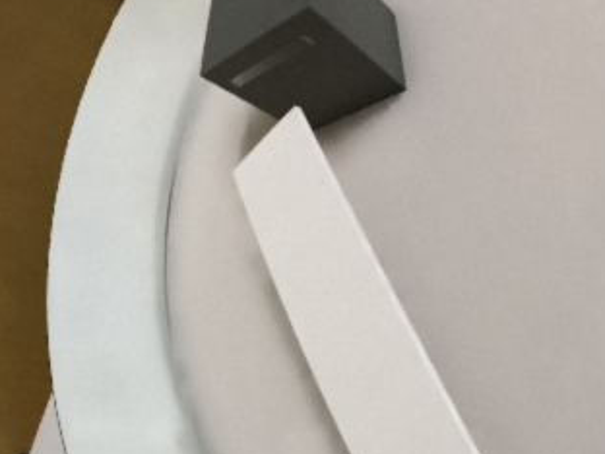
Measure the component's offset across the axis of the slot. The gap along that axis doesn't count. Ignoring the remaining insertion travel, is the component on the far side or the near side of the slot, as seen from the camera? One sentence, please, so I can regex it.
It is on the near side.
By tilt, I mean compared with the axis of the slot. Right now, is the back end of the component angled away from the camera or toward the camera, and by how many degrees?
Toward the camera, 11 degrees
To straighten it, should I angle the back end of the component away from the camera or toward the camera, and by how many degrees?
Away from the camera, 11 degrees
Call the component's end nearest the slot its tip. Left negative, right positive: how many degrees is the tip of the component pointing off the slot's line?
-18°
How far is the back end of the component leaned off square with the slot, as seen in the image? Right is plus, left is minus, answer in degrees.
18°
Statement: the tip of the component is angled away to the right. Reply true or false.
false
